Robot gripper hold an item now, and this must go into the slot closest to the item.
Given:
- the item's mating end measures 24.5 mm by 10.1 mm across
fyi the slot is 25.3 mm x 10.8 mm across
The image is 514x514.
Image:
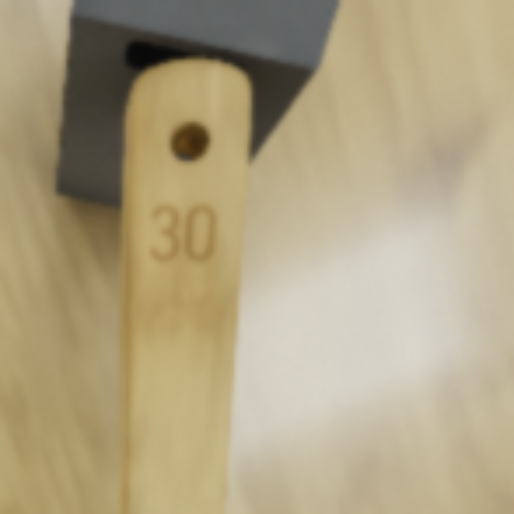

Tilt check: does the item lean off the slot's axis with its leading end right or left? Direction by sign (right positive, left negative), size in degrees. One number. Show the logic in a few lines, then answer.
Leading end at (188, 70)
50 mm back along its center line: (176, 320)
If it were straight, that would be at (119, 330)
The difference has a component of 50.8 px right
At about 4.58 px/mm, that's 50.8 / 4.58 = 11.1 mm
Its tail end leans asin(11.1 / 50) = 13° that way, so its leading end points left
Answer: -13
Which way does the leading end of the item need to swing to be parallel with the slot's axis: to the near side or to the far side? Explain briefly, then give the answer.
If it were straight, the item would be seen about 66° from end-on
It's seen about 55° from end-on
Its tail end leans 66 - 55 = 11° to the near side, so its leading end points to the far side
Answer: near side
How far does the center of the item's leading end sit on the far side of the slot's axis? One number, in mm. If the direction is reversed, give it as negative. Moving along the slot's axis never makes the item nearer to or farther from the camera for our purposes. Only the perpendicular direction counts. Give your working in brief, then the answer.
Leading end at (188, 70), slot at (184, 65)
Gap along the axis ≈ 2.3 mm
Pushed straight in, it lands at (191, 57)
Its miss has a component of 9.7 px to the near side
Scale that way ≈ 2.63 px/mm
Offset = 9.7 / 2.63 = 3.7 mm
Answer: -3.7
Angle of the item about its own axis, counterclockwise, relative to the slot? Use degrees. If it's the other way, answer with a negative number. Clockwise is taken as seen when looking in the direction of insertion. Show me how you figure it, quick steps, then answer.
Across its leading end, its midline runs from (150, 71) to (227, 69)
Matched to the slot, that would run from (150, 71) to (227, 69)
So it's rolled about 0°
Answer: 0
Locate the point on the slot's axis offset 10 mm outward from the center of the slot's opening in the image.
(169, 120)
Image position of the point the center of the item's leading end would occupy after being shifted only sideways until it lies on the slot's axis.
(180, 78)
